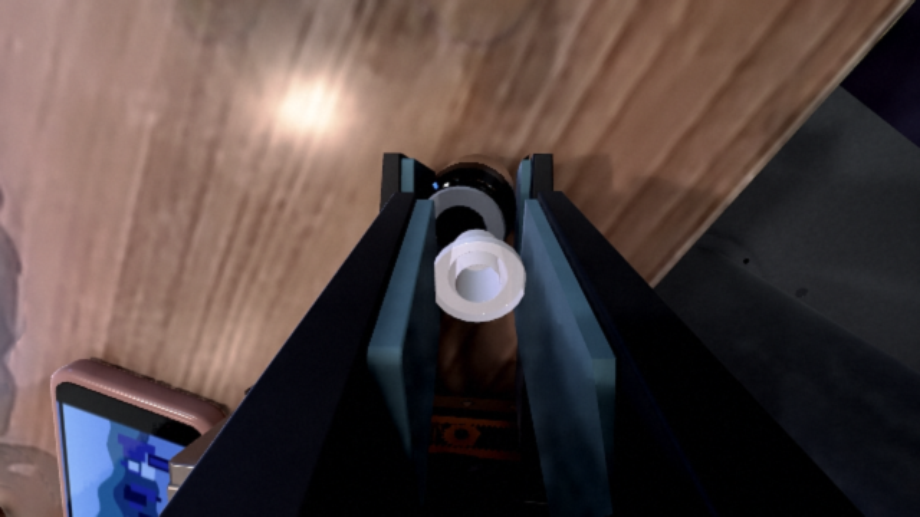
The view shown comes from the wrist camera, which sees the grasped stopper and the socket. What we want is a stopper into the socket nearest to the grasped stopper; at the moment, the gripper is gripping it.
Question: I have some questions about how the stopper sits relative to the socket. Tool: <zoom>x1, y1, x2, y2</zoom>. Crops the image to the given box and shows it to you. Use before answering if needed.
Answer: <zoom>410, 150, 560, 300</zoom>
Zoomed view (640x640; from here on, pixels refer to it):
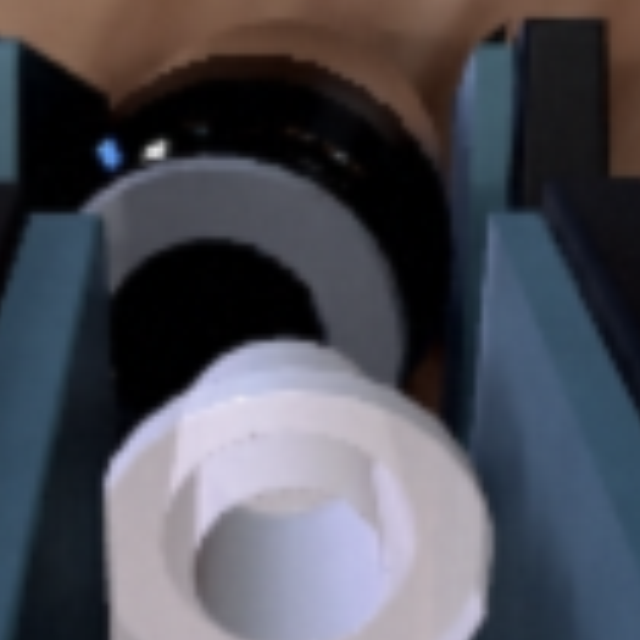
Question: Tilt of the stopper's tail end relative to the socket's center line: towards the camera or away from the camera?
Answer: away
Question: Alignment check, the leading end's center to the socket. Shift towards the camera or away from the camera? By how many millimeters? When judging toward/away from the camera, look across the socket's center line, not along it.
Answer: towards, 2 mm
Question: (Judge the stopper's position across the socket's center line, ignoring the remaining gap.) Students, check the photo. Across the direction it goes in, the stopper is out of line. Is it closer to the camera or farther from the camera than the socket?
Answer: Farther
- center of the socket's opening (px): (214, 353)
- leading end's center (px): (282, 431)
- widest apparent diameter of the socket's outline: 221 px
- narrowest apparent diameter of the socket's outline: 205 px
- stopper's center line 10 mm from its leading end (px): (288, 543)
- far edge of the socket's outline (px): (185, 452)
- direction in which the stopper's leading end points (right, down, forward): [0.01, -0.49, 0.87]
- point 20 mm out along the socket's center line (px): (154, 502)
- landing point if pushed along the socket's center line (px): (286, 412)
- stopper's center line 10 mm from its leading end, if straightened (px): (265, 509)
